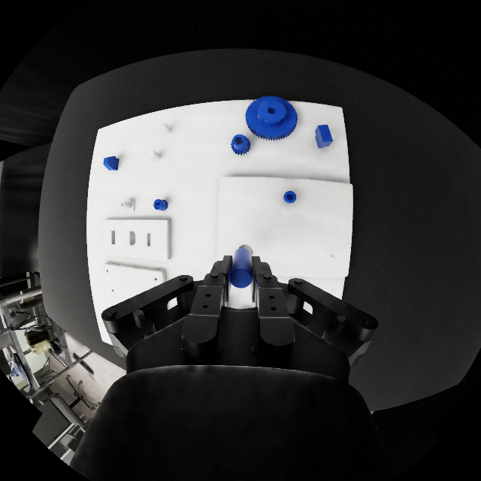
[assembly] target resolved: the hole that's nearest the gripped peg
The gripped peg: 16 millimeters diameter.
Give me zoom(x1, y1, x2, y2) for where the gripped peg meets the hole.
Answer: zoom(180, 220, 280, 320)
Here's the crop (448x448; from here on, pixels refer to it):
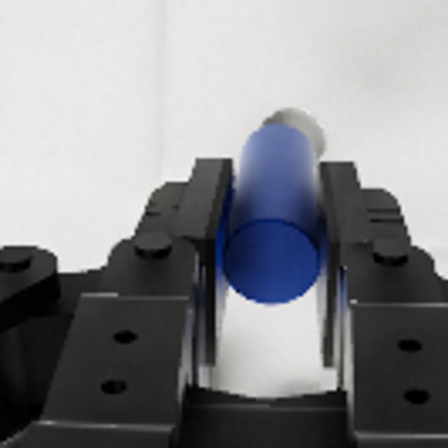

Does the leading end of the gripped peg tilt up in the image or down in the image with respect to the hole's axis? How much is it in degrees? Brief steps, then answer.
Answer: Leading end at (277, 158)
30 mm back along its center line: (274, 216)
If it were straight, that would be at (259, 184)
The difference has a component of 31.9 px down in the image
At about 5.41 px/mm, that's 31.9 / 5.41 = 5.9 mm
Its rear end leans asin(5.9 / 30) = 11° that way, so its leading end points up in the image
Answer: Up, 11°

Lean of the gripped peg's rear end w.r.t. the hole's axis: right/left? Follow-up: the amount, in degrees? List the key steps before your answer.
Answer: Leading end at (277, 158)
30 mm back along its center line: (274, 216)
If it were straight, that would be at (259, 184)
The difference has a component of 14.4 px right
At about 5.5 px/mm, that's 14.4 / 5.5 = 2.6 mm
Its rear end leans asin(2.6 / 30) = 5° that way, so its leading end points left
Answer: Right, 5°

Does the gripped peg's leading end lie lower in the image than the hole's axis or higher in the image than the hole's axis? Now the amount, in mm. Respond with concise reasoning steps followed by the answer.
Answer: Leading end at (277, 158), hole at (290, 143)
Gap along the axis ≈ 22.3 mm
Pushed straight in, it lands at (288, 144)
Its miss has a component of 1.0 px down in the image
Scale that way ≈ 4.15 px/mm
Offset = 1.0 / 4.15 = 0.2 mm
Answer: Lower, 0.2 mm

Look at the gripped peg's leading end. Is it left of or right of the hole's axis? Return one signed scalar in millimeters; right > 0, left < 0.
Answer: -0.6

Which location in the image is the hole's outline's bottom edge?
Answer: (290, 178)

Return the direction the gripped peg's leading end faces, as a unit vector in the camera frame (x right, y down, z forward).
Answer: [0.03, -0.27, 0.96]

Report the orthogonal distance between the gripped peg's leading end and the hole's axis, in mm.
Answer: 0.6 mm
